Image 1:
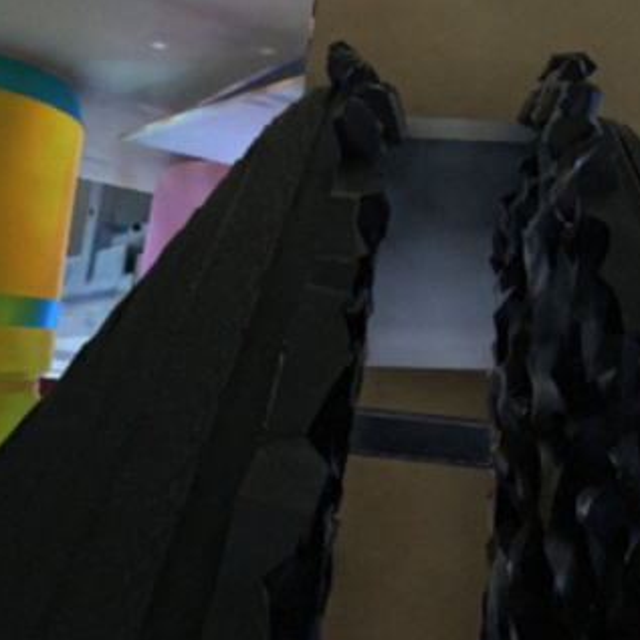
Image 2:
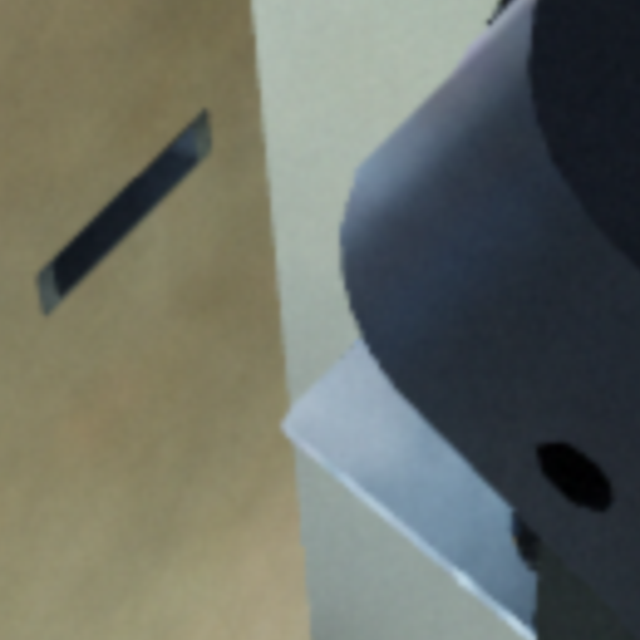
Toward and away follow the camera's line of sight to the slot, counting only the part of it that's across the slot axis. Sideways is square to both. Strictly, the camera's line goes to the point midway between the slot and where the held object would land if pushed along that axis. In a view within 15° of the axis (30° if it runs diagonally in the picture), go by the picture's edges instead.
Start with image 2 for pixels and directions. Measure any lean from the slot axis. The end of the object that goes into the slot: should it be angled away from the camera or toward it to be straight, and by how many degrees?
Away from the camera, 15°

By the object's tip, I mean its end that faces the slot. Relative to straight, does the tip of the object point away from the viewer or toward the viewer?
toward

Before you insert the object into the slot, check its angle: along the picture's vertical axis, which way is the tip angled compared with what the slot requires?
Up

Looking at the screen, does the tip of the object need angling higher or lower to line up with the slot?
Lower

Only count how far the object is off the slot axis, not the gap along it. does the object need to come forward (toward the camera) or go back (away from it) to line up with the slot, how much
forward, 6 mm

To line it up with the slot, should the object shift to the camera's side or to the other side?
the camera's side

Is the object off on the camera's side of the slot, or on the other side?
the other side

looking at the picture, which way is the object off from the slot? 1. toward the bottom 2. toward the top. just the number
1
